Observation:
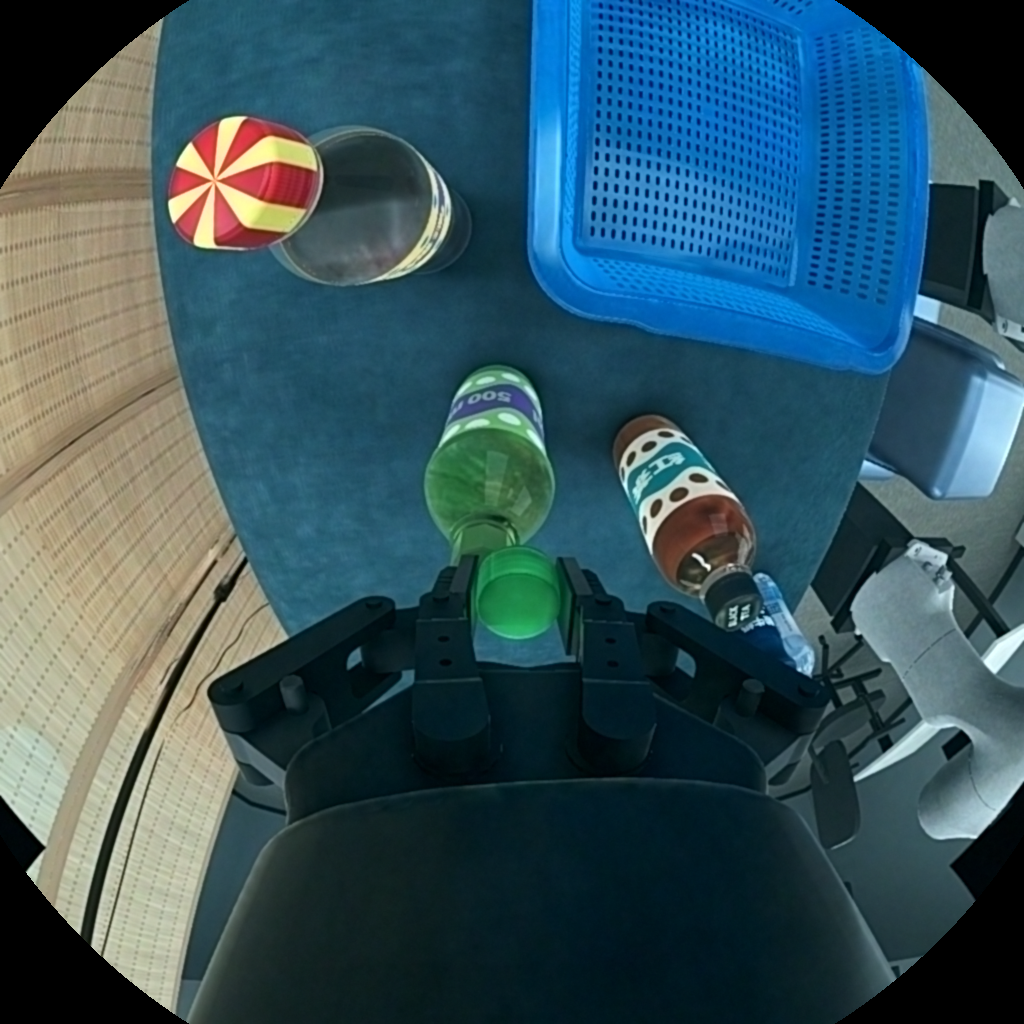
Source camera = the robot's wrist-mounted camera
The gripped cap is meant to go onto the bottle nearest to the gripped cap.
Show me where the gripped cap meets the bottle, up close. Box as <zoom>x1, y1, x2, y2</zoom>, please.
<zoom>360, 460, 590, 690</zoom>
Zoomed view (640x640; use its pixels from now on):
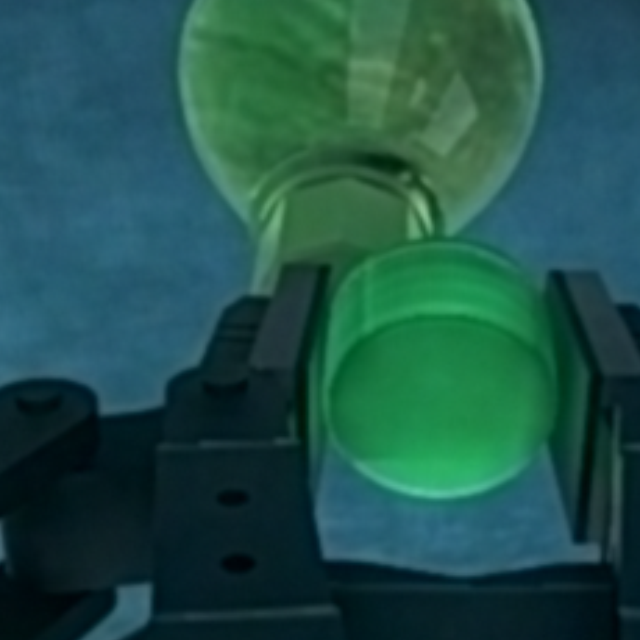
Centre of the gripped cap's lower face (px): [439, 334]
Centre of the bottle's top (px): [339, 309]
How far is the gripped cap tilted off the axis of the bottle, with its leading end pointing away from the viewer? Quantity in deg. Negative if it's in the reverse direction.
12
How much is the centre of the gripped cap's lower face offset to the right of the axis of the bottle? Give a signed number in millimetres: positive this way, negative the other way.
14.0
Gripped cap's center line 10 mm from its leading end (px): [440, 375]
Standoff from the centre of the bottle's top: 4.9 mm
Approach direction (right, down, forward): [0.00, -0.56, 0.83]
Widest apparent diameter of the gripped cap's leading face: 223 px
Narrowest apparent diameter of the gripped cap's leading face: 189 px
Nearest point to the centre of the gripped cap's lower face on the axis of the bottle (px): [337, 333]
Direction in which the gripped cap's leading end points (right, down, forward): [0.00, -0.38, 0.93]
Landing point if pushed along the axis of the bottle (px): [439, 310]
